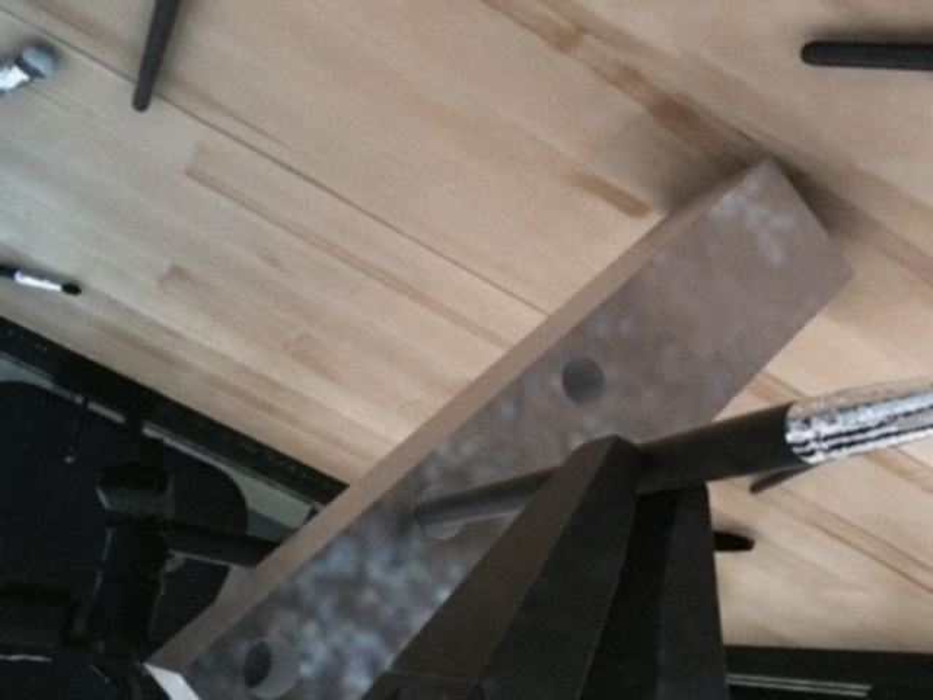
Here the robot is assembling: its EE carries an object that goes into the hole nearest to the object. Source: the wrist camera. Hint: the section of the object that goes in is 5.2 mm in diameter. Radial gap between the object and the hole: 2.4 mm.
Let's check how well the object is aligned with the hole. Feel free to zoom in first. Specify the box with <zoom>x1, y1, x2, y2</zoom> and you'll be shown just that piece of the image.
<zoom>320, 420, 480, 580</zoom>
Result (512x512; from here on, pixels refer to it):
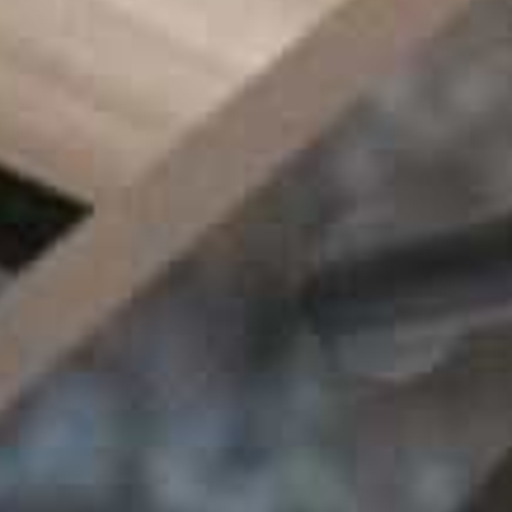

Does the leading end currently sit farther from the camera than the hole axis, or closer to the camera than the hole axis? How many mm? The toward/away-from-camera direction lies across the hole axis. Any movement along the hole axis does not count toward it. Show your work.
Leading end at (324, 302), hole at (387, 291)
Gap along the axis ≈ 1.0 mm
Pushed straight in, it lands at (317, 304)
Its miss has a component of 70.7 px closer to the camera
Scale that way ≈ 16.38 px/mm
Offset = 70.7 / 16.38 = 4.3 mm
Final answer: 4.3 mm closer
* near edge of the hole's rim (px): (306, 309)
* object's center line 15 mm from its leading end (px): (424, 281)
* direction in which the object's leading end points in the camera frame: [-0.39, 0.21, 0.90]
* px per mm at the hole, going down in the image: 17.5
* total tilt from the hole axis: 0 degrees
